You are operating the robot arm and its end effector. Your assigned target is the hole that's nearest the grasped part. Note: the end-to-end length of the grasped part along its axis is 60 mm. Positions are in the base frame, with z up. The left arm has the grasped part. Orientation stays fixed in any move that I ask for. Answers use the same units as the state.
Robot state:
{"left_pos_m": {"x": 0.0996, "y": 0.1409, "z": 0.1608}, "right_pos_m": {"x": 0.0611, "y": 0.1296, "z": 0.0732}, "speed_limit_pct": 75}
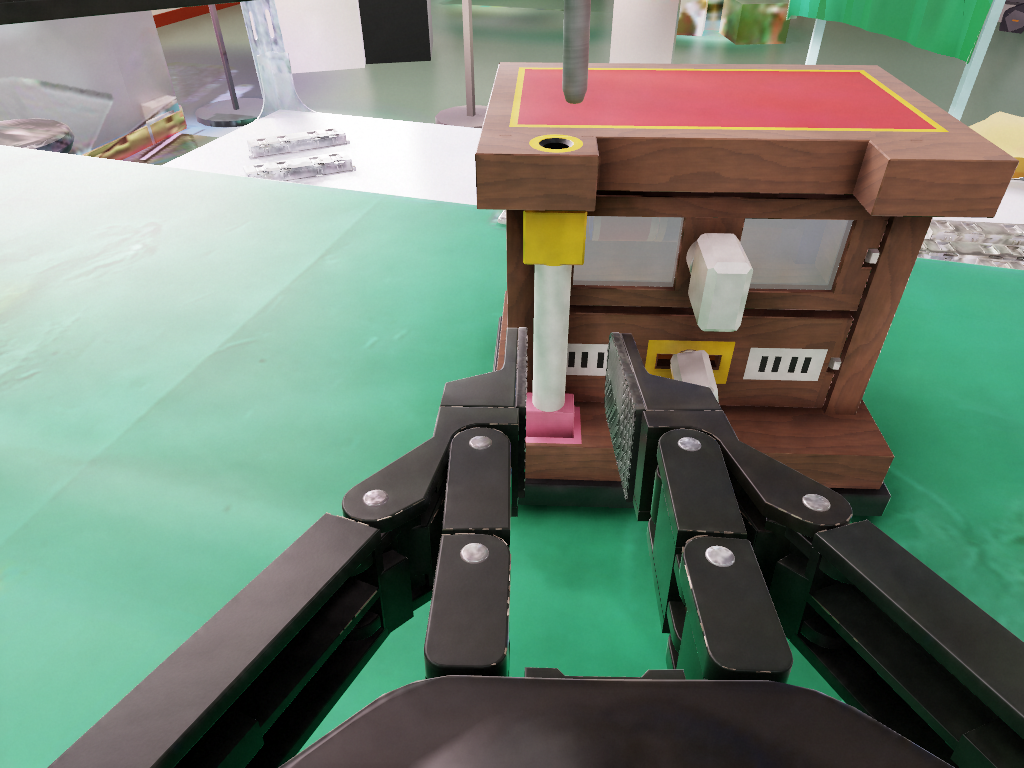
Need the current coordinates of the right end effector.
{"x": 0.0611, "y": 0.1296, "z": 0.0732}
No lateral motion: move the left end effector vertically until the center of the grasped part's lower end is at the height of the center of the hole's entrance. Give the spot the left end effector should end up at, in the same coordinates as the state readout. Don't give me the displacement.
{"x": 0.0996, "y": 0.1409, "z": 0.1527}
